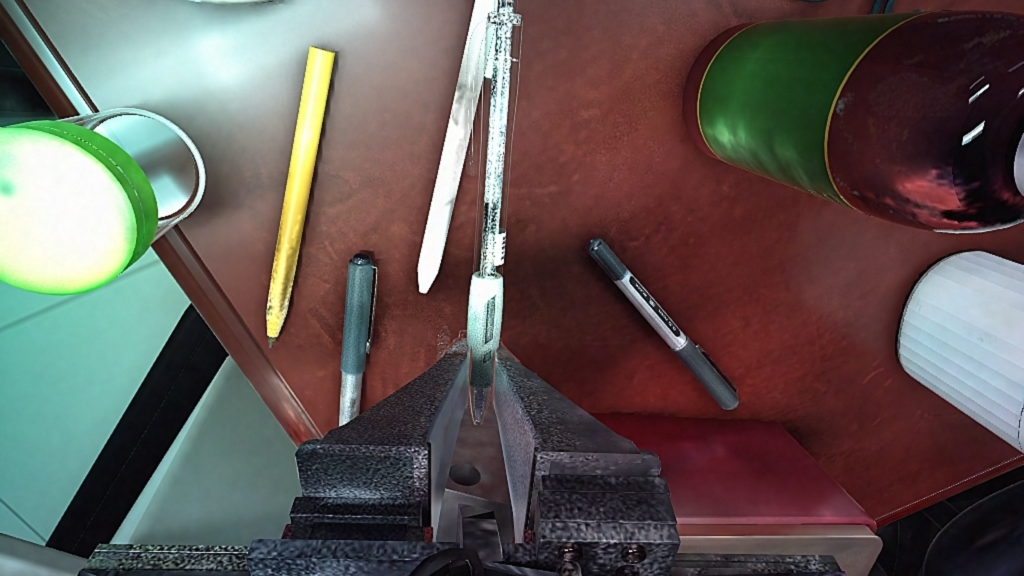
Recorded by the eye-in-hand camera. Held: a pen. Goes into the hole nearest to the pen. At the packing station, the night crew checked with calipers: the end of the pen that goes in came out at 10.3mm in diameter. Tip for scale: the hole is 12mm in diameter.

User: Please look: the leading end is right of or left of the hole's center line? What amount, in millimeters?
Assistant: 0 mm
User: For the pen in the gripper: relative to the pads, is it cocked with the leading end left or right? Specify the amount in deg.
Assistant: 1° left
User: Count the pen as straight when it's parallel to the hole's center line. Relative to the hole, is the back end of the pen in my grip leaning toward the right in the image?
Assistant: No
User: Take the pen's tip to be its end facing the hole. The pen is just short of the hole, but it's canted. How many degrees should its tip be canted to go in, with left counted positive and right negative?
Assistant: +9°
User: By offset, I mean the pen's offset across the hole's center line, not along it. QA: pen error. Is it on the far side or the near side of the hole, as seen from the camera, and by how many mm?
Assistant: Far side, 3 mm
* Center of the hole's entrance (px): (464, 474)
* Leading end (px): (477, 423)
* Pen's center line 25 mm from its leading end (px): (481, 360)
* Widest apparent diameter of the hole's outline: 33 px
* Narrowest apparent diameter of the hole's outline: 22 px
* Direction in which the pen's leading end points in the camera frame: [-0.08, 0.94, 0.34]
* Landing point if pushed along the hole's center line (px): (466, 470)
